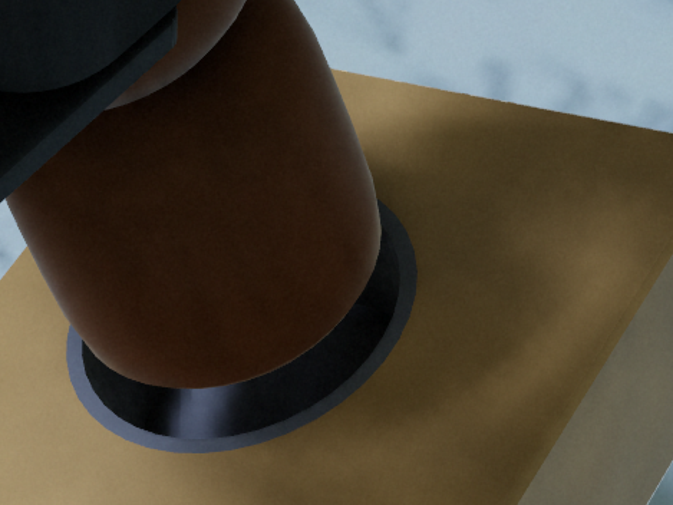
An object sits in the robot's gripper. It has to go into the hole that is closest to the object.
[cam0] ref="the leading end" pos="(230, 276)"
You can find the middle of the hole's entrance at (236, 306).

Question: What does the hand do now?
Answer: Shift the object 0.7 mm to the left and 1.7 mm further from the camera. Then guide it straight in.
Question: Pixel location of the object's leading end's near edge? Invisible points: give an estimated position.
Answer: (277, 378)
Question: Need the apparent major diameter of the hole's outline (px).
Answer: 333 px
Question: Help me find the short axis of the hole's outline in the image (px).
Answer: 231 px
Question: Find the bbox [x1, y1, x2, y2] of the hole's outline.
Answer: [81, 186, 399, 438]
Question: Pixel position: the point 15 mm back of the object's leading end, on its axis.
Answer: (180, 166)
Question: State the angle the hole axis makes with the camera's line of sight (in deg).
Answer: 46°
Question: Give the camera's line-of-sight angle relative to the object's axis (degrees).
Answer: 47°
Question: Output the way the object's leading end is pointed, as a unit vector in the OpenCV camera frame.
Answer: [0.34, 0.58, 0.74]
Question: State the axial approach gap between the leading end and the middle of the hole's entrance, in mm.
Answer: 5.7 mm
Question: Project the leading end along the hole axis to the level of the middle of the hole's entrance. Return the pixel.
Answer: (247, 314)
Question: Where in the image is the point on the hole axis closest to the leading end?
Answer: (219, 268)
